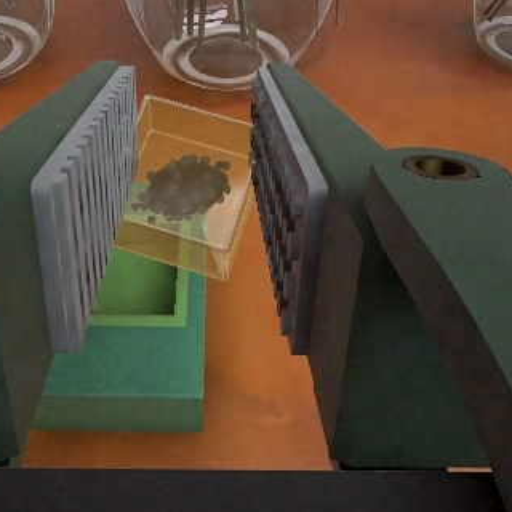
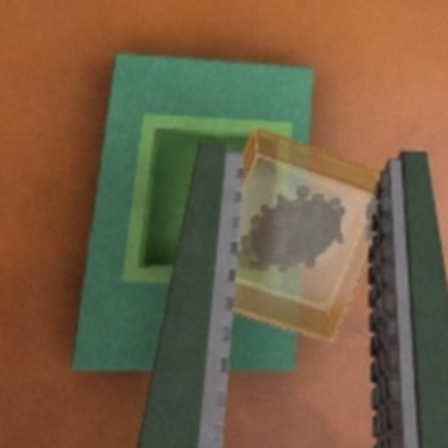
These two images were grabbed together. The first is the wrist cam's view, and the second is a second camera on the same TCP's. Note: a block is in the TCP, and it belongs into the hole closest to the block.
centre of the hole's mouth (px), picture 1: (121, 265)
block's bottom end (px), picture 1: (186, 201)
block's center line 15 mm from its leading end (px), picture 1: (184, 169)
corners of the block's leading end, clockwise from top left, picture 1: (149, 128), (266, 162), (227, 283), (100, 243)
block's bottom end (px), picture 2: (292, 219)
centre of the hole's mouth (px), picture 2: (211, 198)
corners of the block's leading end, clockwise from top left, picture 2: (253, 124), (386, 172), (329, 311), (195, 268)
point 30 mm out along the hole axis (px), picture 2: (203, 194)
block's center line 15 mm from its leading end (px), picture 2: (295, 248)
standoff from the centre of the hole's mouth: 28.3 mm
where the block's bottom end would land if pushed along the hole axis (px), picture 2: (285, 219)
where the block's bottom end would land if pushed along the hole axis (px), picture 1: (188, 279)

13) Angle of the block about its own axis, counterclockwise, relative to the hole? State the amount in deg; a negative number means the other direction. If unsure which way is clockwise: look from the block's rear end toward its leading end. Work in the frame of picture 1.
-17

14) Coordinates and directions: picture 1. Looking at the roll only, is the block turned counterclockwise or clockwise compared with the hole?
clockwise

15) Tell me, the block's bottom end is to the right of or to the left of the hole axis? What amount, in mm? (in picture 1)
right, 17.3 mm

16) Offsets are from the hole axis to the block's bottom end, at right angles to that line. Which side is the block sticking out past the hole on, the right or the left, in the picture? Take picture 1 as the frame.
right

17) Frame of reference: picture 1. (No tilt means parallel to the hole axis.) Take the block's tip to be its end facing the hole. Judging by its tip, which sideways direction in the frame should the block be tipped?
Left

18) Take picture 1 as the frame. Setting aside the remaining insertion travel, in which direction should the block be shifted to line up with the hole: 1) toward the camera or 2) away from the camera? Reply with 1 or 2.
2

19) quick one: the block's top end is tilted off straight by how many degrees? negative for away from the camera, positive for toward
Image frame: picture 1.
+20°

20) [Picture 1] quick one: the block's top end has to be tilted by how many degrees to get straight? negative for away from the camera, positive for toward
-20°

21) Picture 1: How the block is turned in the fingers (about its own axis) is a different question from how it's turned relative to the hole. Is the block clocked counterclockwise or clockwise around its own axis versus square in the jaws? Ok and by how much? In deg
clockwise, 17°
